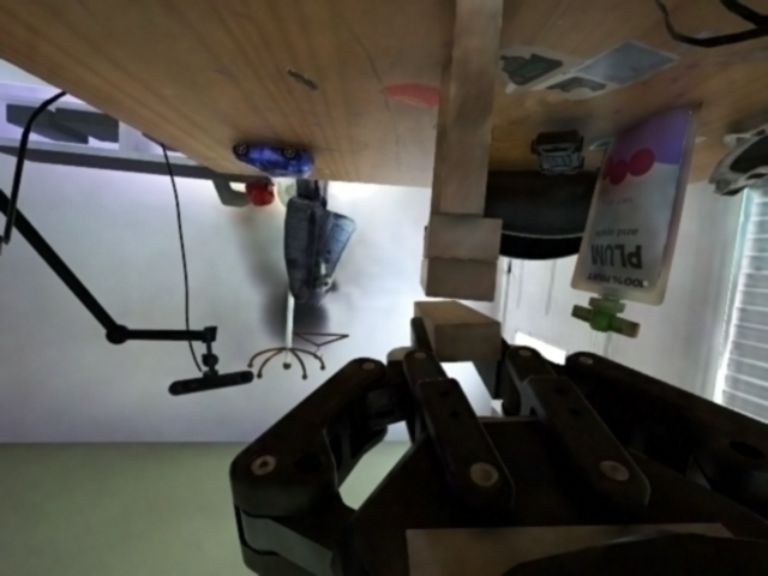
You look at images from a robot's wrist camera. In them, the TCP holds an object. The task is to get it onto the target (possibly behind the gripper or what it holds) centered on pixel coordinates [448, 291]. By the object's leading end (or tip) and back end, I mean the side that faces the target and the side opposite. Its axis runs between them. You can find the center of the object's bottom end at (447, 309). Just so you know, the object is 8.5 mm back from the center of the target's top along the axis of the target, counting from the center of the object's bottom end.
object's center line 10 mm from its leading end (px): (448, 330)
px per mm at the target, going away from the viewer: 0.2
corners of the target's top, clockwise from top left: (419, 284), (463, 287), (495, 303), (424, 297)
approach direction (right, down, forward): [0.07, -0.99, -0.08]
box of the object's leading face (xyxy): [413, 299, 501, 324]

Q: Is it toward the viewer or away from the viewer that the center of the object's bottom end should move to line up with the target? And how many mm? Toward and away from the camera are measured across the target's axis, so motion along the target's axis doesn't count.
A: Can't tell exactly from this view: probably between 13 mm toward and 17 mm away. A closer look or another angle would help.
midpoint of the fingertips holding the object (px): (446, 335)

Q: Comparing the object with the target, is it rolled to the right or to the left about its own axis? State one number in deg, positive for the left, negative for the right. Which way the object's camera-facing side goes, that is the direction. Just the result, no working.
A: -5

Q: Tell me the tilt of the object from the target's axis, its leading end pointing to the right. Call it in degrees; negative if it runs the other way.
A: -6

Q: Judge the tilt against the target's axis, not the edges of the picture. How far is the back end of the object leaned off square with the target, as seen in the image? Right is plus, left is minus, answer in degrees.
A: 6°
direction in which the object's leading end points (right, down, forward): [-0.03, -1.00, -0.07]
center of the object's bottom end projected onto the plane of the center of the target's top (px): (449, 291)
